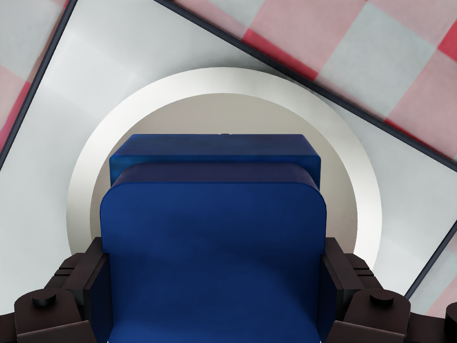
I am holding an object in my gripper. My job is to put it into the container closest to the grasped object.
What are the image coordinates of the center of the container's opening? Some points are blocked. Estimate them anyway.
(223, 227)
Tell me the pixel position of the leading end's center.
(217, 215)
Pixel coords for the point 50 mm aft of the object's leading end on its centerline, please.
(214, 273)
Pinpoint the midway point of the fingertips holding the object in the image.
(215, 270)
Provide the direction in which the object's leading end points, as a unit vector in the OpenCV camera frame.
[0.00, -0.25, 0.97]
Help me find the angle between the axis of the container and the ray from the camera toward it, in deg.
19.9°
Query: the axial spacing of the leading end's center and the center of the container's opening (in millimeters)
23.6 mm
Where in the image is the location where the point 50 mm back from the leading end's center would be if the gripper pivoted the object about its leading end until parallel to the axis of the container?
(211, 270)
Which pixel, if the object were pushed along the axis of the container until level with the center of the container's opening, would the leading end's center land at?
(220, 198)
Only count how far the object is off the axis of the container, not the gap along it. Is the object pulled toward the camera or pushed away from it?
pulled
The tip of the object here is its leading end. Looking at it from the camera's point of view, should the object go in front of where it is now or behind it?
behind
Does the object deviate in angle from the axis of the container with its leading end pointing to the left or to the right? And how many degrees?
left, 1.1°
